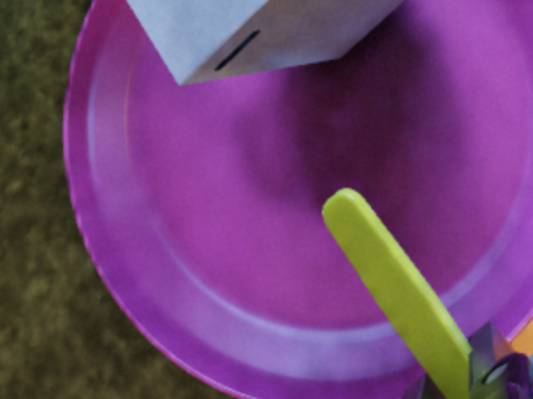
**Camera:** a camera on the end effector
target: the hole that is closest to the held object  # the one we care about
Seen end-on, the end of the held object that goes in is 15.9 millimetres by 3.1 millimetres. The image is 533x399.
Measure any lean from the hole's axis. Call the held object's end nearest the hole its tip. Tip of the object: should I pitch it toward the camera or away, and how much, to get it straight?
Away, 4°
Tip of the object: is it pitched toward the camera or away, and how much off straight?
Toward, 4°
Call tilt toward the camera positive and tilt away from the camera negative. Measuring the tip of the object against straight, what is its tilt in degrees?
+4°
